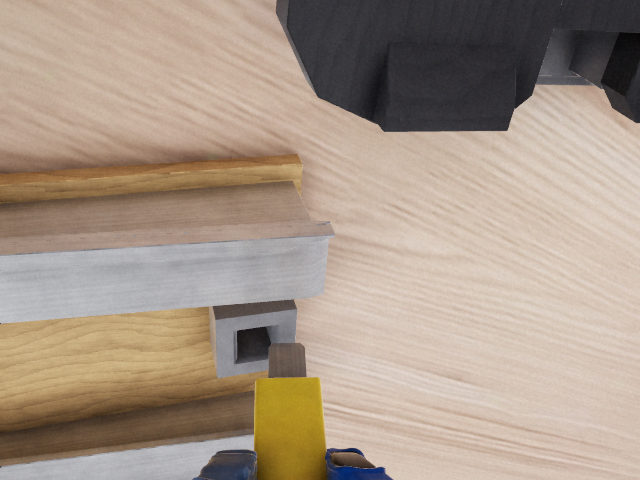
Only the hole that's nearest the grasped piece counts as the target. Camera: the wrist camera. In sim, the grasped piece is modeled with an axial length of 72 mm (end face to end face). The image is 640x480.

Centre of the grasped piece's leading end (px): (286,352)
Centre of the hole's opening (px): (256,344)
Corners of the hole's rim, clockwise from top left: (234,331), (278,325), (277,356), (235,363)
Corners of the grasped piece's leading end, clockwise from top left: (269,341), (302,341), (301,363), (269,364)
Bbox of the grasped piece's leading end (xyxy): [269, 341, 302, 364]
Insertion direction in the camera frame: [-0.27, -0.57, 0.78]
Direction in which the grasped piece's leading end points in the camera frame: [-0.07, -0.59, 0.80]
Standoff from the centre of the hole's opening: 9 mm
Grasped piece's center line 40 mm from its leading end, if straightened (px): (318,451)
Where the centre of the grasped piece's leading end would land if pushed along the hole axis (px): (280,334)
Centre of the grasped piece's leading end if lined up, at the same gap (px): (261,363)

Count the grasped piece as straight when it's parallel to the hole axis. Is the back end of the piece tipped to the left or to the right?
left

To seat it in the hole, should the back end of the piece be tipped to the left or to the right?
right

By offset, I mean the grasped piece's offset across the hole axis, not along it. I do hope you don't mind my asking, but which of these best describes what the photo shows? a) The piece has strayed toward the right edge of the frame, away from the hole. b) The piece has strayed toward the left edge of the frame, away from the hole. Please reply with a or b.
a

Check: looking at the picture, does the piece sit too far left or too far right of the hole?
Too far right

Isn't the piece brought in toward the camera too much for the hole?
Yes

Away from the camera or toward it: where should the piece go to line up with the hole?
Away from it
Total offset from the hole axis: 9 mm
